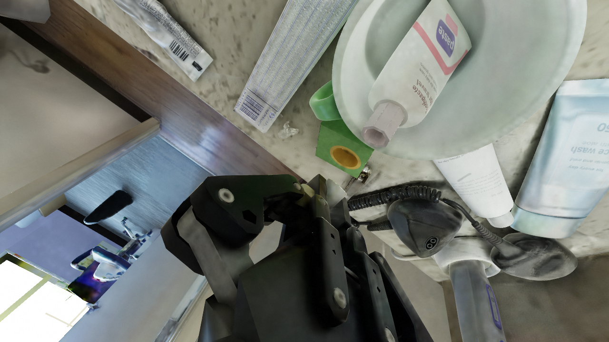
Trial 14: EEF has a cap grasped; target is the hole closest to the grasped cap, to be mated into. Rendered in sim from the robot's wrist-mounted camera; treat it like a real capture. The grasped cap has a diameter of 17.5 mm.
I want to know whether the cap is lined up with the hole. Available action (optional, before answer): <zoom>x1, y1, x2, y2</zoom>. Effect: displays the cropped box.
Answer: <zoom>300, 110, 400, 210</zoom>
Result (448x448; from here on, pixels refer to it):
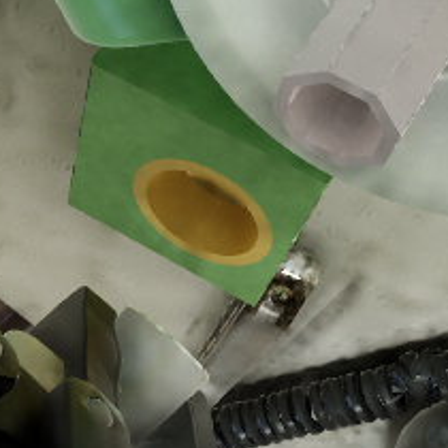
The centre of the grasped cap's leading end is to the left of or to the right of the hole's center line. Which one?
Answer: Right
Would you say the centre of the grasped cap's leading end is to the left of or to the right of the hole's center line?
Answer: Right
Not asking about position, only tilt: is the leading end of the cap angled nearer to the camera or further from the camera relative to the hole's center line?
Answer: Nearer
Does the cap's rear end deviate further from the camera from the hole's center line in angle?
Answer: Yes
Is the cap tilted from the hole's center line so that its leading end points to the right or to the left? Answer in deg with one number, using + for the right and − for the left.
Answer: +10.5
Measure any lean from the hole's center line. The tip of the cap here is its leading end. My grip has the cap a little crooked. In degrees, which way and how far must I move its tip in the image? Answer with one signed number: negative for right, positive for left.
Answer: 10.5°
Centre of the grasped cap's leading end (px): [168, 340]
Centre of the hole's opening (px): [200, 214]
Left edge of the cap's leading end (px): [128, 303]
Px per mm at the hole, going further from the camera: 3.2
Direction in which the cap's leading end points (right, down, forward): [0.68, -0.73, 0.05]
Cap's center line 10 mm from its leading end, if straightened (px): [138, 390]
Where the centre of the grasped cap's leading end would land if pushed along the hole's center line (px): [234, 232]
